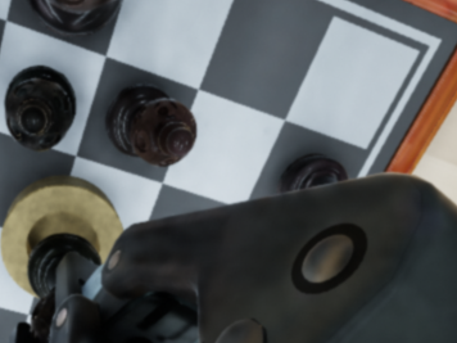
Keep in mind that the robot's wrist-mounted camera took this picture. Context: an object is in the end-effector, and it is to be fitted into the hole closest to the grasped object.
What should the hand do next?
Move the object 0.0026 m toward the viewer. Then slide it straight in.
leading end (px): (65, 267)
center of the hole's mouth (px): (63, 247)
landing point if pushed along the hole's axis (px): (64, 253)
